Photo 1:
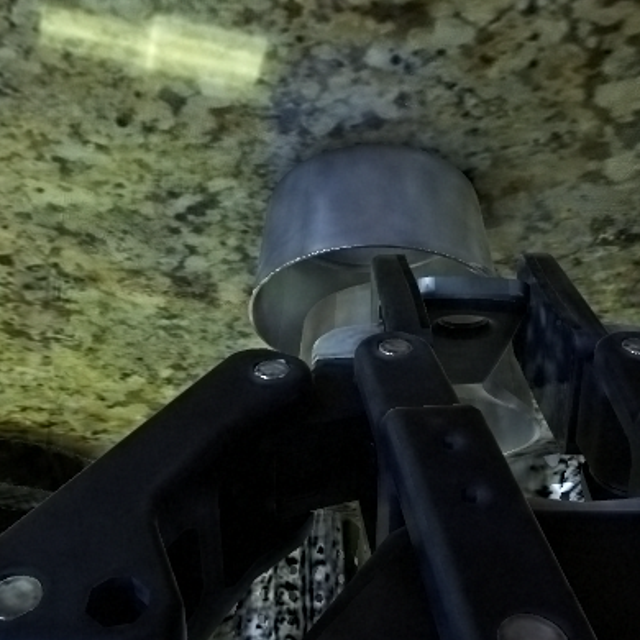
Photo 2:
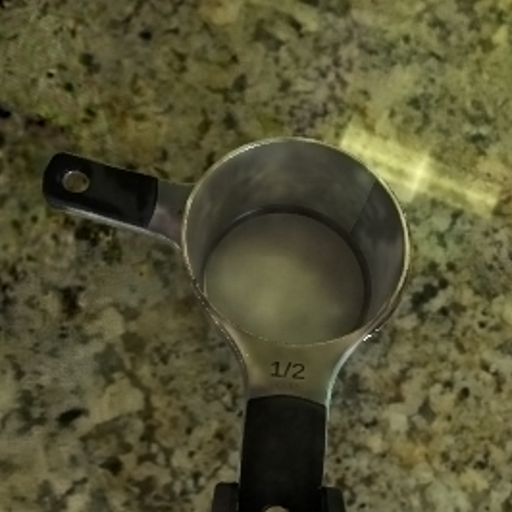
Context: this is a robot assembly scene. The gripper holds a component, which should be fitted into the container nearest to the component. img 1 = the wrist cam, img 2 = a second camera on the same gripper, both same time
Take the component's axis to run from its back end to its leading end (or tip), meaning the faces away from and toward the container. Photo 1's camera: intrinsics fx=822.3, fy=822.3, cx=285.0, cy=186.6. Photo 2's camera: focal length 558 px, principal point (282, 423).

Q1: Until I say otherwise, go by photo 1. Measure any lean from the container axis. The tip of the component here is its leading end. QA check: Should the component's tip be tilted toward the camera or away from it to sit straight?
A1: The tip should be tilted 6° away from the camera.
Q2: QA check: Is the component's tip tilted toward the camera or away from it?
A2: The tip is tilted 6° toward the camera.
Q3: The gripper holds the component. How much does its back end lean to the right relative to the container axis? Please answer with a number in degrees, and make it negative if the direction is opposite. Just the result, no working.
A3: -1
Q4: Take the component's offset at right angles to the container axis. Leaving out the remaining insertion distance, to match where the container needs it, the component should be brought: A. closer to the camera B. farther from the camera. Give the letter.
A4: B
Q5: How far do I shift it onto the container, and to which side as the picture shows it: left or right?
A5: 11 mm to the left
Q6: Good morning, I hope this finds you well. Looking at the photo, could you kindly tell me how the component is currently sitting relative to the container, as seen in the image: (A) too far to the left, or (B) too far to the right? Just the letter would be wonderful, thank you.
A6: B
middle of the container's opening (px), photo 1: (375, 317)
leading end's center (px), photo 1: (407, 322)
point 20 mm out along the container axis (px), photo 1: (376, 371)
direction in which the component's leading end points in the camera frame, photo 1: [0.05, -0.84, 0.54]
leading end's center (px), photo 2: (285, 286)
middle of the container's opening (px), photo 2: (307, 247)
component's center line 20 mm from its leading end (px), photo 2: (291, 260)
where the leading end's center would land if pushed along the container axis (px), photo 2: (282, 297)
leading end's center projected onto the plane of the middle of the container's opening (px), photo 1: (405, 284)
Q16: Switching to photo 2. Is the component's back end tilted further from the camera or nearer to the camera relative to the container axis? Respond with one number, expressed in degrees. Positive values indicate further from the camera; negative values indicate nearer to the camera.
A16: +6
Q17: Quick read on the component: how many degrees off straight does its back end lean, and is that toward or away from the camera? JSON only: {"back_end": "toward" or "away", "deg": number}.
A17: {"back_end": "away", "deg": 6}
